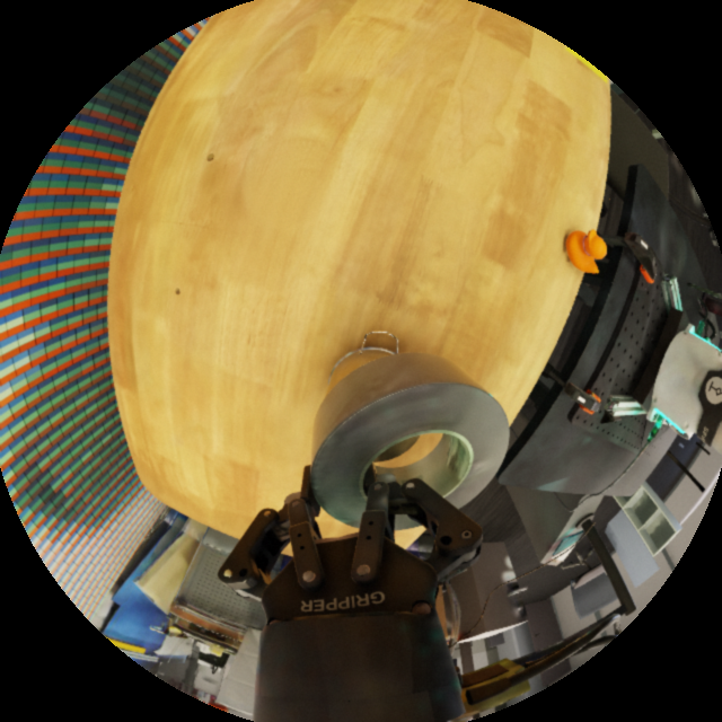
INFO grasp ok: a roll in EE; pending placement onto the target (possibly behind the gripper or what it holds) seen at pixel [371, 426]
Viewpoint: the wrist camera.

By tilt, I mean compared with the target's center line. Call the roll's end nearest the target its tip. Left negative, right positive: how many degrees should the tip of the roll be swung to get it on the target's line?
8.9°
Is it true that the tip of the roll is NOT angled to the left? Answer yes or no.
no
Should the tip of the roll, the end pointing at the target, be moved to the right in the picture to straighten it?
Yes
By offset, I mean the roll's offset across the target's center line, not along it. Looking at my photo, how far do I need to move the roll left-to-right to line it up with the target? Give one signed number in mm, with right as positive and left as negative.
-24 mm
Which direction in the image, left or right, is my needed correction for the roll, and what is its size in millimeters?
Left, 24 mm
